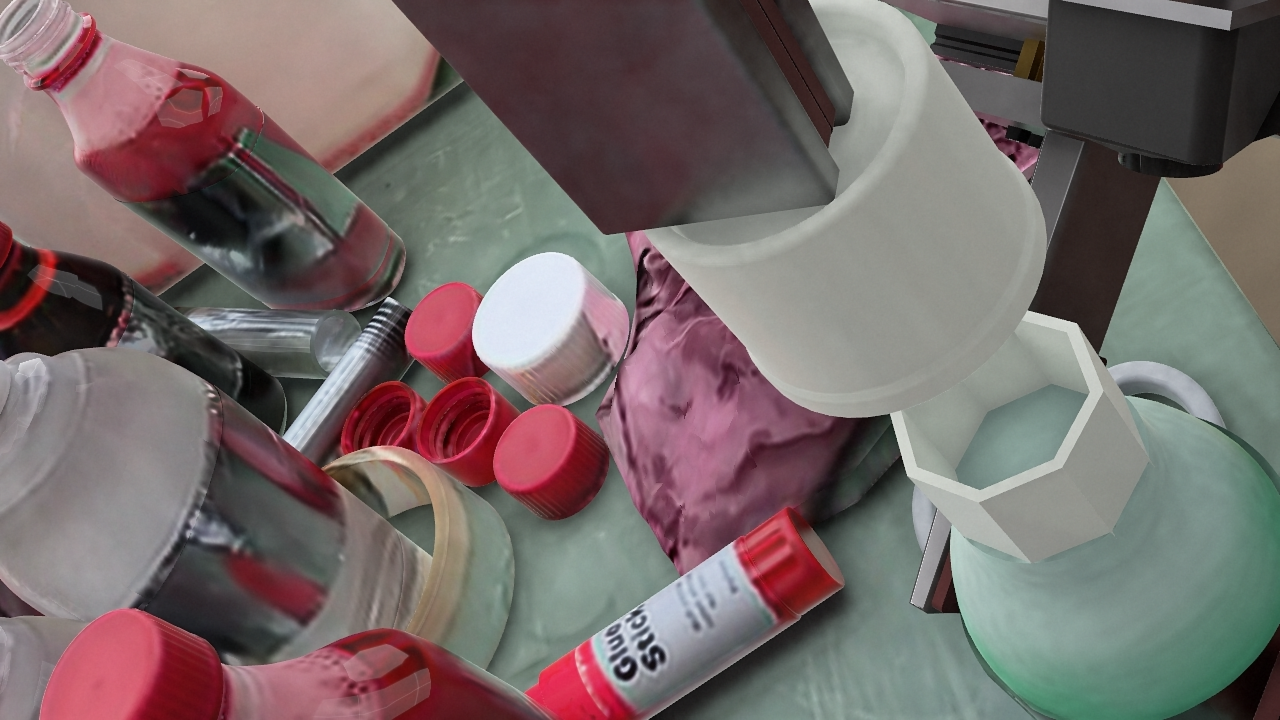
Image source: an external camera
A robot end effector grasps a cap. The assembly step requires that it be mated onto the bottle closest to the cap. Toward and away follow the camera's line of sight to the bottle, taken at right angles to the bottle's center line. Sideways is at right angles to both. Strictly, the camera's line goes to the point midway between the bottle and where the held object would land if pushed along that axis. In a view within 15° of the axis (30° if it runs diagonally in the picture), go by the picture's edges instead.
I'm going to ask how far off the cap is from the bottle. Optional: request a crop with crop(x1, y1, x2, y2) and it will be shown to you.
crop(580, 20, 1280, 720)
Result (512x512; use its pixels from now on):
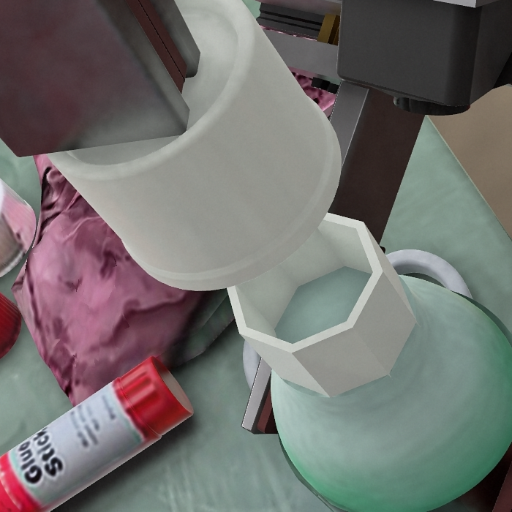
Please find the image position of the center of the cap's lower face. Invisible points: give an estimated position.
[232, 193]
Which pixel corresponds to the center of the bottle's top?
[300, 278]
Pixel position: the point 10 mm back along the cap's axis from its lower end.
[199, 151]
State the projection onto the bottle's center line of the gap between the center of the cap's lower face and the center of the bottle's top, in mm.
32
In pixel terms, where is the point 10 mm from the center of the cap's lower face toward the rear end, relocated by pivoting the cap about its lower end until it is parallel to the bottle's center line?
[199, 152]
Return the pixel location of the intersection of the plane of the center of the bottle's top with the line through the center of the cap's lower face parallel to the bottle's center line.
[318, 303]
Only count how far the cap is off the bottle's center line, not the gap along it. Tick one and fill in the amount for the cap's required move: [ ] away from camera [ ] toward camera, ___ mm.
Away from camera, 6 mm
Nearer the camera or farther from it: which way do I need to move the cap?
Farther from it.
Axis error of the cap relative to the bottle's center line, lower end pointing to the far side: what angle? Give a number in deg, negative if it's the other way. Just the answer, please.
-1
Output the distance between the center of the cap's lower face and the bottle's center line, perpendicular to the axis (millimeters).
6
